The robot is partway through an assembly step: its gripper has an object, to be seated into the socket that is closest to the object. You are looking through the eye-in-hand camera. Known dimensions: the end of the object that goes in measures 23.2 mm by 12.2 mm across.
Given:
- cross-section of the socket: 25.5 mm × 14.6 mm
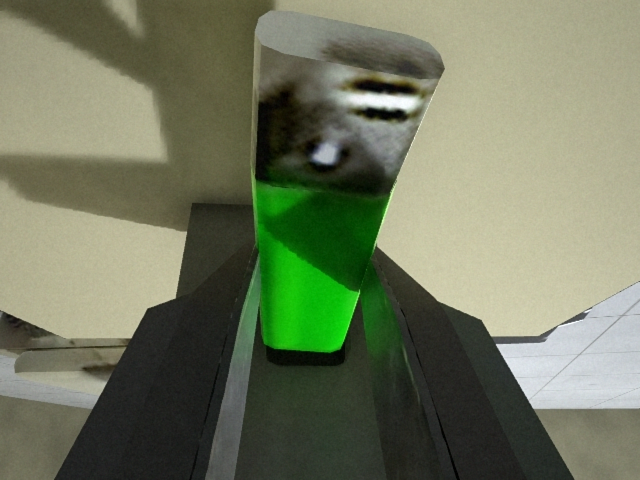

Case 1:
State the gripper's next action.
Swing the object's tail end 11 degrees down in the image, pivoting on its leading end. Twist it 3 degrees counterclockwise, as seen from its tail end. Shift the object 1.6 mm right and 0.9 mm down in the image. Then slide it straight in.
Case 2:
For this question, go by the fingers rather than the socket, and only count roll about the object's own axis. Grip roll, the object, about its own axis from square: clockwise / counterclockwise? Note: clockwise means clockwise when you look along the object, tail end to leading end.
clockwise
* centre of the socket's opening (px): (307, 340)
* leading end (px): (303, 330)
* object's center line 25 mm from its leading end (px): (310, 281)
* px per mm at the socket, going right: 3.4
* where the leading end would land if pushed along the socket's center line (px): (302, 337)
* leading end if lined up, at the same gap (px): (309, 333)
